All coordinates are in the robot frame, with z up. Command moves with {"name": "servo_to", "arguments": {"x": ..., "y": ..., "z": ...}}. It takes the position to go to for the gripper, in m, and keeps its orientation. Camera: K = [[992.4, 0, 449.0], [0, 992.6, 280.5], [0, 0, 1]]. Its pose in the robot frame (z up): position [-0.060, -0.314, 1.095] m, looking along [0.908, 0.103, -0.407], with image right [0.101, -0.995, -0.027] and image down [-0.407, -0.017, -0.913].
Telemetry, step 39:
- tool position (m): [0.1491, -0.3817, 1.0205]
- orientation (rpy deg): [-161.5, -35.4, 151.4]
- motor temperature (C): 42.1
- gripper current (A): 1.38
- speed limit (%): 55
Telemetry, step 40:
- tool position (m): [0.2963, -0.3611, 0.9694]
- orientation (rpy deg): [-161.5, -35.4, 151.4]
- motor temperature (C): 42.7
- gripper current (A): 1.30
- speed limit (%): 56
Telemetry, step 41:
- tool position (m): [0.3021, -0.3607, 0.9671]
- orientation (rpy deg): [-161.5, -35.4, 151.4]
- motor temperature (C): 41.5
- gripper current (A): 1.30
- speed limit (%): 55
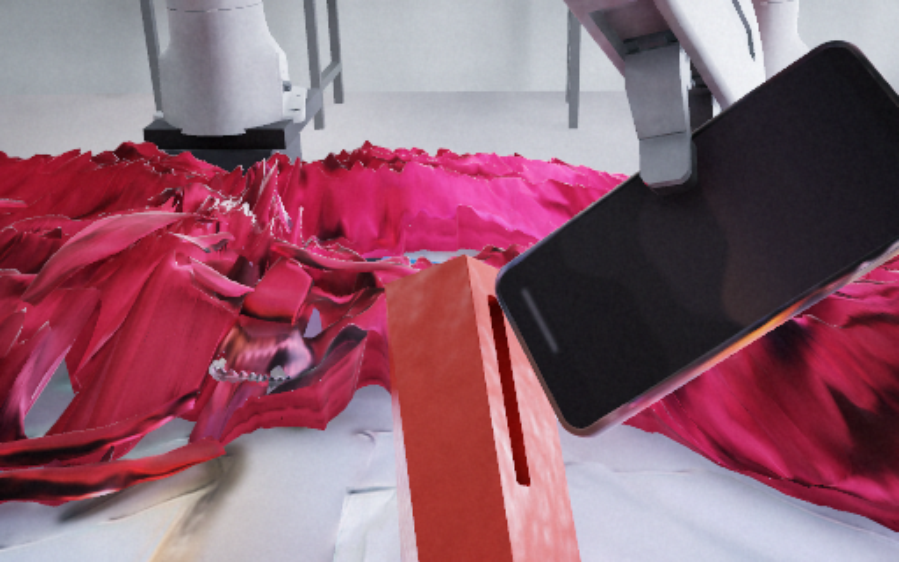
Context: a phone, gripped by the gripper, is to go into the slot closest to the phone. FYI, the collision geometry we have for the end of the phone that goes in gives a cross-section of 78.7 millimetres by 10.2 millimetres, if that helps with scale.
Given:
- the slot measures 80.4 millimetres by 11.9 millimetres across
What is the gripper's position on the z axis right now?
0.9671 m
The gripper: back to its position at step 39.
{"name": "servo_to", "arguments": {"x": 0.1491, "y": -0.3817, "z": 1.0205}}
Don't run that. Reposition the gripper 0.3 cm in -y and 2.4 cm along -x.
{"name": "servo_to", "arguments": {"x": 0.2781, "y": -0.3637, "z": 0.9671}}
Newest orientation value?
[-161.5, -35.4, 151.4]
